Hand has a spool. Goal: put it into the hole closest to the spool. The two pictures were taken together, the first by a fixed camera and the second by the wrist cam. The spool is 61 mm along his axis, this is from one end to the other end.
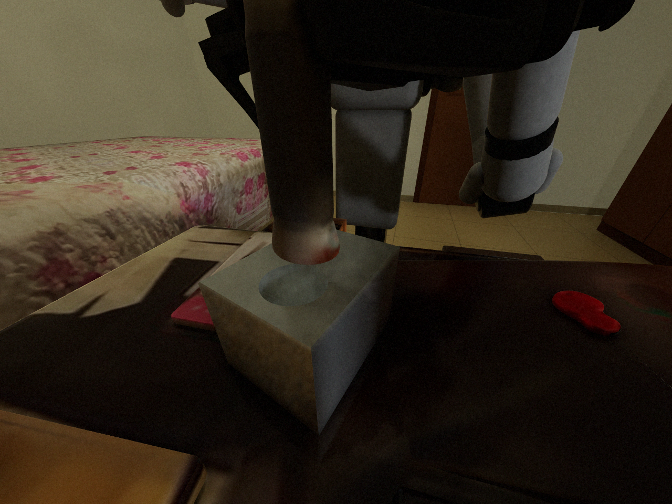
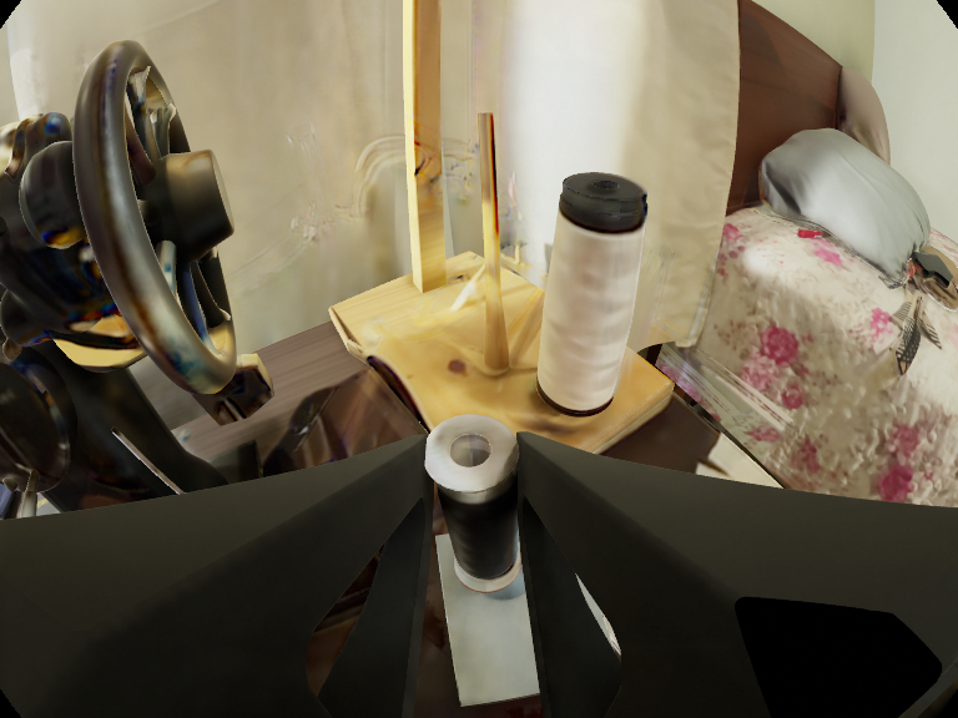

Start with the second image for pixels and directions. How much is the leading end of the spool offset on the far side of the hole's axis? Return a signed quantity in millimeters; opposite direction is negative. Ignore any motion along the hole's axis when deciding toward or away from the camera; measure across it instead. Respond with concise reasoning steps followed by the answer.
The second image: leading end at x=487, y=564, hole at x=503, y=569
The first image: leading end at x=307, y=248, hole at x=293, y=282
Let g be the gap along the axis, d the offset away from the second image's camera, and s the offset to the right in the second image
s ≈ -5.0 mm
In the second image it looks 1.8 mm out along the axis: 0.34 g + 0.94 d + 0.05 s = 1.8
In the first image it looks 9.8 mm out along the axis: 0.8 g - 0.38 d + 0.47 s = 9.8
Solving: g = 13.8 mm, d = -2.8 mm
=> -2.8
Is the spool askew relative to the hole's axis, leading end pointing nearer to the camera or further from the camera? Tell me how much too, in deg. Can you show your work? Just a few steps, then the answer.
If it were straight, the spool would be seen about 21° from end-on
It's seen about 20° from end-on
Its tail end leans 21 - 20 = 1° nearer to the camera, so its leading end points further from the camera
=> further, 1°
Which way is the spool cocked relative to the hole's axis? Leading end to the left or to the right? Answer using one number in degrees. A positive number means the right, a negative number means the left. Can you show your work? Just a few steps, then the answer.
Leading end at x=487, y=564
50 mm back along its center line: x=472, y=482
If it were straight, that would be at x=473, y=481
The difference has a component of 1.1 px to the left
At about 4.87 px/mm, that's 1.1 / 4.87 = 0.2 mm
Its tail end leans asin(0.2 / 50) = 0° that way
=> 0
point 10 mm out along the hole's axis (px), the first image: x=290, y=257
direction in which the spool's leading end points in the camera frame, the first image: [0.00, 0.86, 0.50]
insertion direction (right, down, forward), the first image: [0.00, 0.86, 0.51]
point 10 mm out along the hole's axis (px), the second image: x=502, y=559
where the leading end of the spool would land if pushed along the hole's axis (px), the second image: x=489, y=578
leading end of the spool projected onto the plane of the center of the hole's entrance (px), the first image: x=310, y=283
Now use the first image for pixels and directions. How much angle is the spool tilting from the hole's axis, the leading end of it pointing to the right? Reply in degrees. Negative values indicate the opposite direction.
0
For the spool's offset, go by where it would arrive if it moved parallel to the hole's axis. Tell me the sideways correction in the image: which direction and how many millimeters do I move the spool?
Left, 5.4 mm
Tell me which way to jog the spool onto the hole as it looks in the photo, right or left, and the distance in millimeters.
Left, 5.4 millimeters
